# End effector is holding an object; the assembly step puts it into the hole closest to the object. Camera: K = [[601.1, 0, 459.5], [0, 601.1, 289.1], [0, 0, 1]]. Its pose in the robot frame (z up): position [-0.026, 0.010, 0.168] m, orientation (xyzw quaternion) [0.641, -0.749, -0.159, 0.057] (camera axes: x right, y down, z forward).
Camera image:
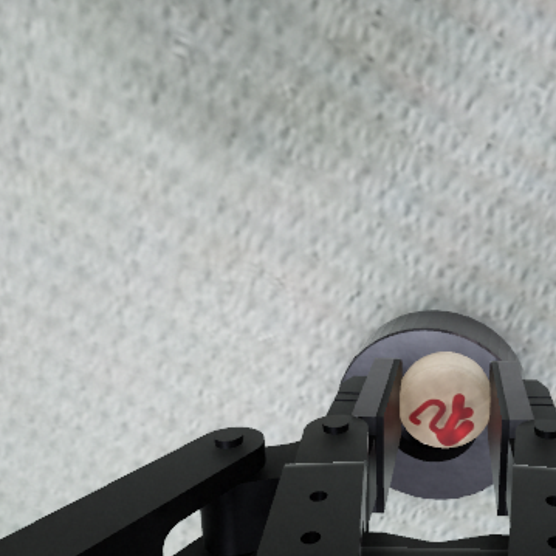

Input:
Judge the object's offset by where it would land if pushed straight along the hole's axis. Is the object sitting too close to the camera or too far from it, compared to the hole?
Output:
Too close

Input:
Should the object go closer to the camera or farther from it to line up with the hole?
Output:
Farther

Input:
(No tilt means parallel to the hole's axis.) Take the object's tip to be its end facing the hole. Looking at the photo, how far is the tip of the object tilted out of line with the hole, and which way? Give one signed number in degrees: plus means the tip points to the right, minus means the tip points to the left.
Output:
-7°

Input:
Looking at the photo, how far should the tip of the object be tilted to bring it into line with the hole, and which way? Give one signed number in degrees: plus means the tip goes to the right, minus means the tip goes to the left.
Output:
7°

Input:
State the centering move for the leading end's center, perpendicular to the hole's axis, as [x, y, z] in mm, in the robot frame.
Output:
[-12.6, 8.0, 0.0]

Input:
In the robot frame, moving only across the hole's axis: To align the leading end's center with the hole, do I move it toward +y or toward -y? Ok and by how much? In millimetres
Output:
8 mm +y

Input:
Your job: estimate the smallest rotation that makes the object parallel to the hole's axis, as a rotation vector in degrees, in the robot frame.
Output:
[-6, 2, 0]

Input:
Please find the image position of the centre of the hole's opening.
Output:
[430, 419]

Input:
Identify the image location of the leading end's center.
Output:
[445, 389]

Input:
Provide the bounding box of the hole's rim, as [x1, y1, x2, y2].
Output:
[381, 374, 479, 461]

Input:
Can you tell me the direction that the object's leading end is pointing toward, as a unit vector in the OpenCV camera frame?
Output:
[0.00, -0.33, 0.94]

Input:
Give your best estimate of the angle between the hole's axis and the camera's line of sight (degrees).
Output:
32

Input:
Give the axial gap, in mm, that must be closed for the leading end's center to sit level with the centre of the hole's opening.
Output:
7 mm

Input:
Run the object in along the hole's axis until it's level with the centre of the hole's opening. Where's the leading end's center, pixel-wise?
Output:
[449, 377]

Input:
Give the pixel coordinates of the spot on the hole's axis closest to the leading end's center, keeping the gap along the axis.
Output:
[426, 432]

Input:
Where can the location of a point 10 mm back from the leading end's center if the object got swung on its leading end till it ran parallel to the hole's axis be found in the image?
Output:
[440, 407]
